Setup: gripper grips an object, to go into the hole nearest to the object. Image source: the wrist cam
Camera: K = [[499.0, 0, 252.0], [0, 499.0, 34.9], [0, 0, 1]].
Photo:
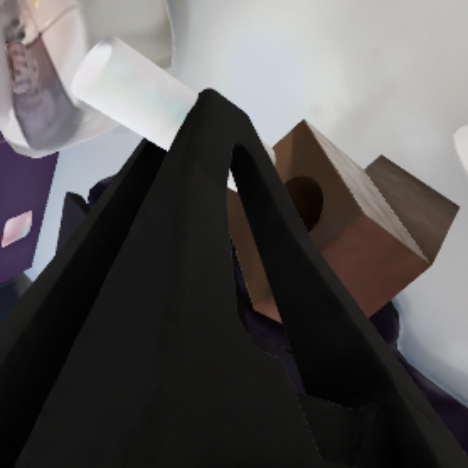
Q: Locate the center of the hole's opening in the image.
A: (295, 207)
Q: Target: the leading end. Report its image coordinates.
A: (254, 168)
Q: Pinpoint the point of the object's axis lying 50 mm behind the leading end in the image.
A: (93, 64)
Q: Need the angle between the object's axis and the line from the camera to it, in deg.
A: 49 degrees
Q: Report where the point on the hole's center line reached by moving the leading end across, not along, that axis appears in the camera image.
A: (237, 168)
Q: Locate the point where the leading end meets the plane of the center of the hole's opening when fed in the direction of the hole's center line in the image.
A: (311, 209)
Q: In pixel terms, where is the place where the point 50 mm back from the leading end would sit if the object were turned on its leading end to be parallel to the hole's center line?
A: (96, 57)
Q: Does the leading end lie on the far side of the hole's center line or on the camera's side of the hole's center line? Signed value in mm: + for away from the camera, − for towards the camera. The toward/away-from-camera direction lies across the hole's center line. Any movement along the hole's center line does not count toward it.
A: -6
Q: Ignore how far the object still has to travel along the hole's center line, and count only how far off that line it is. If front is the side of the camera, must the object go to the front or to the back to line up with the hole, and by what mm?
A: To the back, 6 mm.
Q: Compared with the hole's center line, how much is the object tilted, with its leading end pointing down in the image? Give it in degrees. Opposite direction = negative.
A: -2
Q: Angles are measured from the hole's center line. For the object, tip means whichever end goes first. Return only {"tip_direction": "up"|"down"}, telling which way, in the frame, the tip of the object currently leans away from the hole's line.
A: {"tip_direction": "up"}
